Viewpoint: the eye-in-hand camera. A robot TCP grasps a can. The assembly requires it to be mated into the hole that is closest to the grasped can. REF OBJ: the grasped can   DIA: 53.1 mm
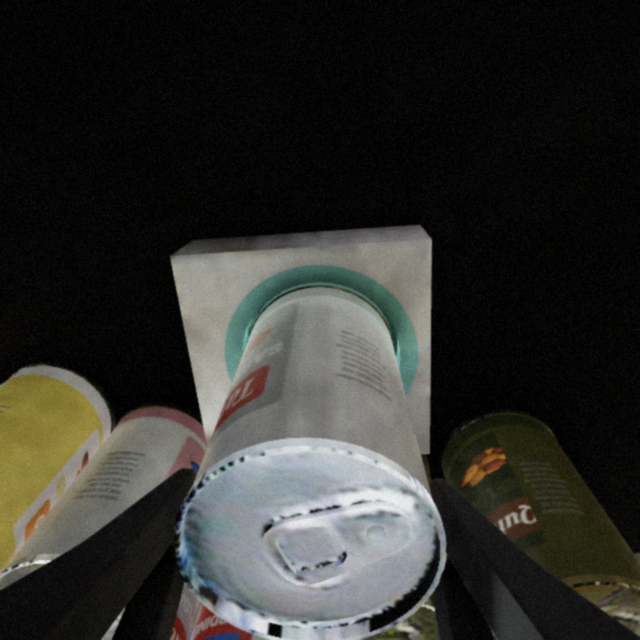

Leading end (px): (320, 351)
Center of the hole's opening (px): (320, 358)
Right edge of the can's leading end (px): (392, 358)
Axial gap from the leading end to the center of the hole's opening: 2 mm
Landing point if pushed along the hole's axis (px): (320, 348)
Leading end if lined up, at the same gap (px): (320, 361)
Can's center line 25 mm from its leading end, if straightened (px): (316, 385)

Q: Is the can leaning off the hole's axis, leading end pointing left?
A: Yes

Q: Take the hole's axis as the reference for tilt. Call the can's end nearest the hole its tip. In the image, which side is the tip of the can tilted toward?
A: Left

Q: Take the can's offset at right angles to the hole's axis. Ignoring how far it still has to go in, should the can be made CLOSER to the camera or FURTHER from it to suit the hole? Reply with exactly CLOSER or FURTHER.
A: FURTHER

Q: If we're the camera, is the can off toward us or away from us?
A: toward us

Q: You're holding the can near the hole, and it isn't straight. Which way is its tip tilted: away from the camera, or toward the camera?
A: toward
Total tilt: 2 degrees
